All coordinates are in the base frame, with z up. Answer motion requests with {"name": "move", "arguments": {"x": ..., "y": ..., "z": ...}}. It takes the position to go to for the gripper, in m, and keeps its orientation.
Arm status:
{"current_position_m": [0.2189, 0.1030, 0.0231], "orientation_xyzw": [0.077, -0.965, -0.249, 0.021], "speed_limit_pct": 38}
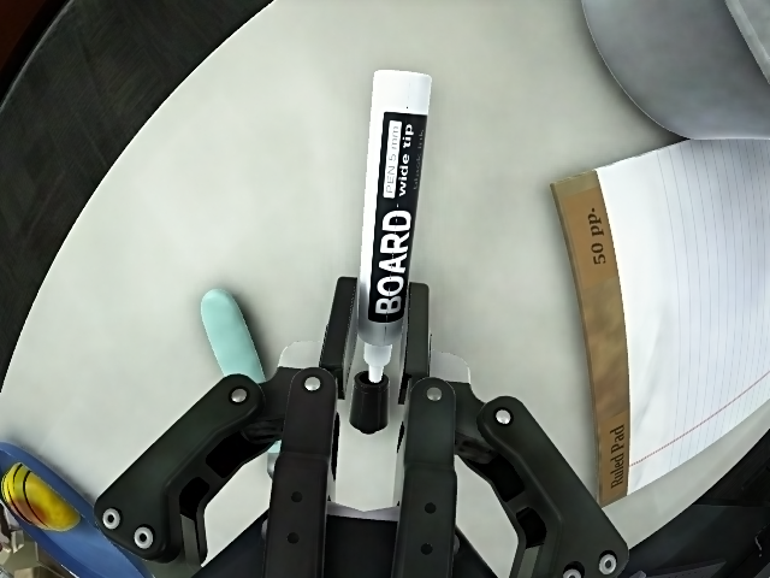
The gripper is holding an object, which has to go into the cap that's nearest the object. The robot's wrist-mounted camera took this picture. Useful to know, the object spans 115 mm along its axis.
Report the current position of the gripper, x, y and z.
[0.2189, 0.1030, 0.0231]
